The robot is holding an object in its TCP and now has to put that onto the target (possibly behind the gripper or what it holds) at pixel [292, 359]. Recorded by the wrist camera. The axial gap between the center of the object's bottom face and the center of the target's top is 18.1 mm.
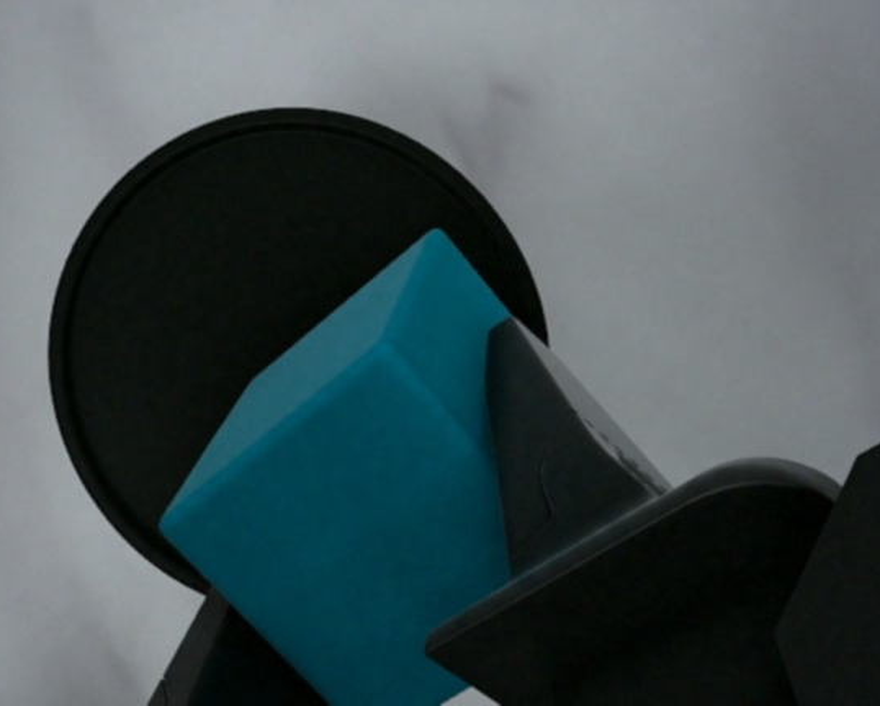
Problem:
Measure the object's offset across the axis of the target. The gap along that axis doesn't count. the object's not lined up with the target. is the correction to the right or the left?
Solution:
to the left

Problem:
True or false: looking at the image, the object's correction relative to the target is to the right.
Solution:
False

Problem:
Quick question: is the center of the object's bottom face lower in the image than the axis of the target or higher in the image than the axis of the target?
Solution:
lower

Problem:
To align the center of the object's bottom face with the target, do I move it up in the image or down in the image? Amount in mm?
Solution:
up, 7.1 mm

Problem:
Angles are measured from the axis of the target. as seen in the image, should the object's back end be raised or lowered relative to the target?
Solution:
it should be raised.

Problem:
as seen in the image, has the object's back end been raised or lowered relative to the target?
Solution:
it's been lowered.

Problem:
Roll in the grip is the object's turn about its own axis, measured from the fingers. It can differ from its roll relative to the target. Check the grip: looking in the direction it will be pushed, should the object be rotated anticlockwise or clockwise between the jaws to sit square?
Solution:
It should be rotated anticlockwise between the jaws.

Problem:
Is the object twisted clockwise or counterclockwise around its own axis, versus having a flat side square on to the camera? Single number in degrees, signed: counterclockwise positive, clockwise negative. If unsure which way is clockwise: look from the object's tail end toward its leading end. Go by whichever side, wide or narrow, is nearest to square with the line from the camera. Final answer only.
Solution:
-36

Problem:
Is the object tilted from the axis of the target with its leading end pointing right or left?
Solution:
right

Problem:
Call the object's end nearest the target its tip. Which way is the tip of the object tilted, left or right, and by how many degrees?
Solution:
Right, 7 degrees

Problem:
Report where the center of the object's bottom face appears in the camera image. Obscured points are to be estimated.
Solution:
[427, 407]

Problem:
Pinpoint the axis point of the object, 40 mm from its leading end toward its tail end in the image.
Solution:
[381, 562]

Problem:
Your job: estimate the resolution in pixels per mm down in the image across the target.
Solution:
5.8

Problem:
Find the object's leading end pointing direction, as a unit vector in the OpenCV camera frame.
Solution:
[0.18, -0.42, 0.89]

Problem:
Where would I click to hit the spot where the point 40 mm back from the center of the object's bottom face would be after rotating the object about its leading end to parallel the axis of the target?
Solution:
[420, 426]

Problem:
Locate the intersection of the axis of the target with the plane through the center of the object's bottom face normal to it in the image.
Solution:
[275, 360]

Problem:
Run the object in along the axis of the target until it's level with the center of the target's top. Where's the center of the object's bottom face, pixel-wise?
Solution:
[429, 401]
